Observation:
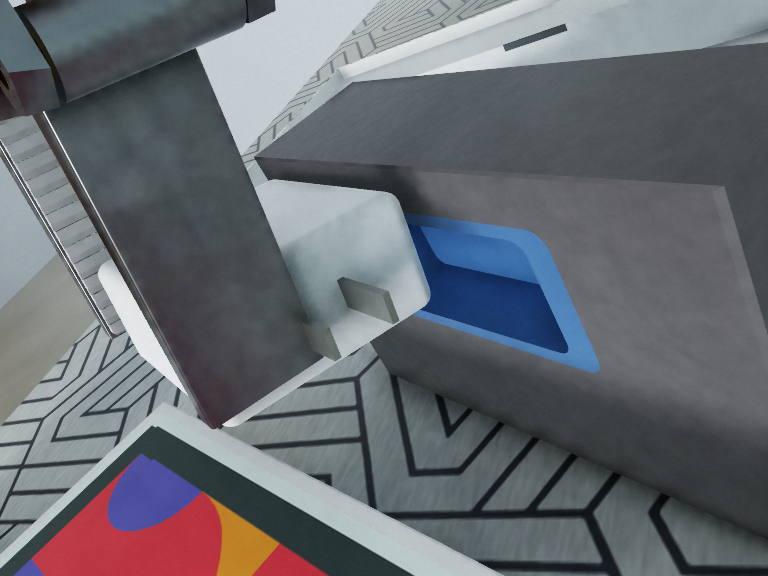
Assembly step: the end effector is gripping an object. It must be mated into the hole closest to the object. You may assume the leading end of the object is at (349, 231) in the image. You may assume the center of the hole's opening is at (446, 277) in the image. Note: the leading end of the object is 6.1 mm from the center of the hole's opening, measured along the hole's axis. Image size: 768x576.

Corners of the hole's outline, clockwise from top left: (343, 213), (520, 242), (573, 356), (396, 302)
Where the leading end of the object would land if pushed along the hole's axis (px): (367, 216)
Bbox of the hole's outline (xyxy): [343, 213, 573, 356]
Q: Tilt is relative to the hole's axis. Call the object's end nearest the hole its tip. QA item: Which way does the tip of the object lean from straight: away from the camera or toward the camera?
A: The tip leans 3° away from the camera.
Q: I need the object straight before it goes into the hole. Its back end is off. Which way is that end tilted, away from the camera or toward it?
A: Toward the camera.
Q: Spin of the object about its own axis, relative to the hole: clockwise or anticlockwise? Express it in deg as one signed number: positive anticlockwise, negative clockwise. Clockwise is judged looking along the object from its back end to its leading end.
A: 1
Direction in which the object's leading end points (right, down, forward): [0.78, -0.47, 0.41]
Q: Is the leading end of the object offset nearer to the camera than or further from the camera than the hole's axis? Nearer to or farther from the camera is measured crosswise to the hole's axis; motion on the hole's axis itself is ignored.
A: Further
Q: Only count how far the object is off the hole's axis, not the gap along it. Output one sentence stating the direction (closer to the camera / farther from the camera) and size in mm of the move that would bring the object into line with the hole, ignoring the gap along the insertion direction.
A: Move it 10 mm closer to the camera.
